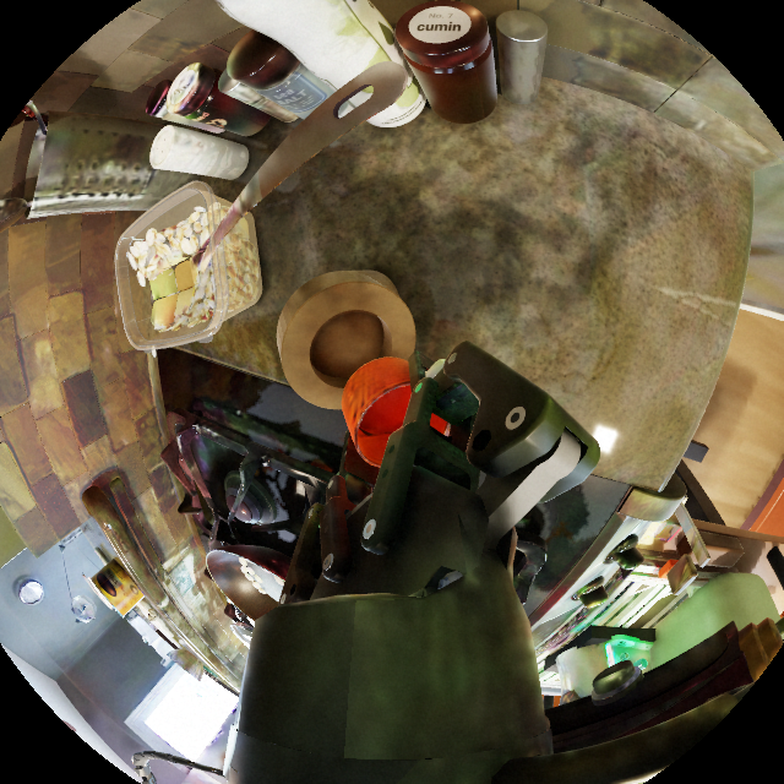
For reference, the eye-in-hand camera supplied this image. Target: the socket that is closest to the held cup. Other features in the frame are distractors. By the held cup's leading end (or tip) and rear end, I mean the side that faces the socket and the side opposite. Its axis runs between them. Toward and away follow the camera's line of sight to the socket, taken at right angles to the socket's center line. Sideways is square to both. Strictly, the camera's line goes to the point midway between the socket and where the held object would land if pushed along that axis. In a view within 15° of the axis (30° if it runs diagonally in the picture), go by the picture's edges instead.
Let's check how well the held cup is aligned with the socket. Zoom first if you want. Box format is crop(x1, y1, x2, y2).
crop(270, 240, 500, 470)
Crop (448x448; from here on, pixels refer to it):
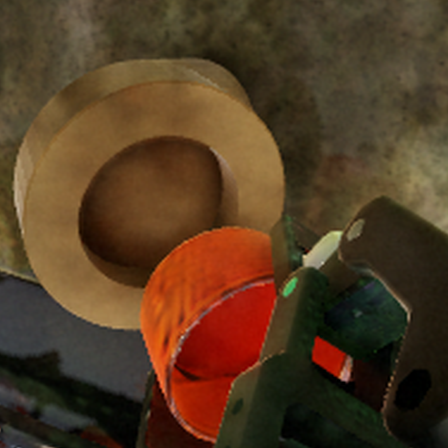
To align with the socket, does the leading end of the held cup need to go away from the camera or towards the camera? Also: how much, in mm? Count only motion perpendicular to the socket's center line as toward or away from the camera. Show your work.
Leading end at (220, 302), socket at (161, 216)
Gap along the axis ≈ 24.6 mm
Pushed straight in, it lands at (192, 262)
Its miss has a component of 56.1 px away from the camera
Scale that way ≈ 2.6 px/mm
Offset = 56.1 / 2.6 = 21.6 mm
=> Towards, 21.6 mm
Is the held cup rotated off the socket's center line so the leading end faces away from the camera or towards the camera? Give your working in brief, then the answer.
If it were straight, the held cup would be seen about 41° from end-on
It's seen about 36° from end-on
Its rear end leans 41 - 36 = 5° towards the camera, so its leading end points away from the camera
=> Away
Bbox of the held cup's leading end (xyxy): [139, 226, 295, 370]
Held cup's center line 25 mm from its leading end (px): (251, 348)
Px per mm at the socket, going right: 3.2
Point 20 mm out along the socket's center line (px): (181, 245)
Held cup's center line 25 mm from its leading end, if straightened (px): (255, 351)
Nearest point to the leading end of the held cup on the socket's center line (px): (187, 253)
